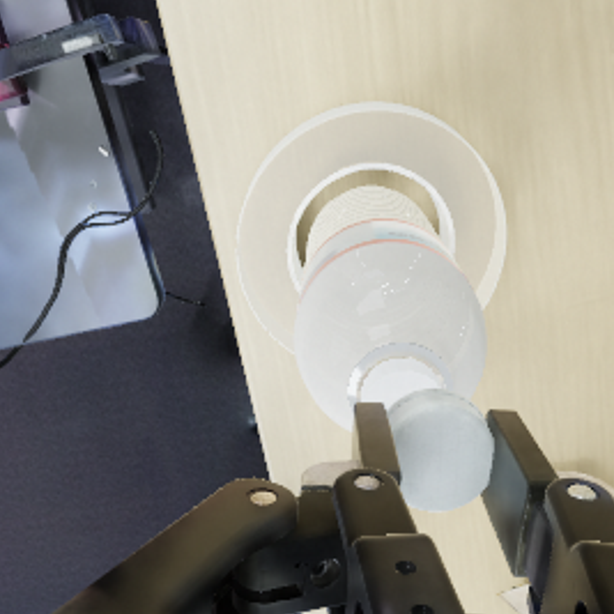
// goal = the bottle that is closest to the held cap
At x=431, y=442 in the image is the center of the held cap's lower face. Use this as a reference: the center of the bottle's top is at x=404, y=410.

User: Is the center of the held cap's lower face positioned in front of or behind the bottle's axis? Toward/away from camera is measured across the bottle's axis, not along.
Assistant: behind
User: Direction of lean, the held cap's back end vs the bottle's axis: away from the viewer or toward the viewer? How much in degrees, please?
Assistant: 6 degrees toward
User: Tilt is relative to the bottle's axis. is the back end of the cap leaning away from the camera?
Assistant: no
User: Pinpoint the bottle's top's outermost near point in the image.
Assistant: x=394, y=372
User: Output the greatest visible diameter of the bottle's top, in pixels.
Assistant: 85
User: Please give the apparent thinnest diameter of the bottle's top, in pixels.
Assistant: 75
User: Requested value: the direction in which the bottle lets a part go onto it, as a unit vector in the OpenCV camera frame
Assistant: [0.00, -0.37, 0.93]
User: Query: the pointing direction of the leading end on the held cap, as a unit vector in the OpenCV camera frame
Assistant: [-0.01, -0.27, 0.96]
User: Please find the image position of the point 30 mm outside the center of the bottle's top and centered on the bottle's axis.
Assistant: x=416, y=470
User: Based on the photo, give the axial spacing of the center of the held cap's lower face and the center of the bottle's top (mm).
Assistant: 12.9
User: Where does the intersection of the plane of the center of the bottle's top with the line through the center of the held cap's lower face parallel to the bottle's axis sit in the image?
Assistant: x=425, y=418
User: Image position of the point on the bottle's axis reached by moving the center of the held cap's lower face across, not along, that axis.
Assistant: x=409, y=433
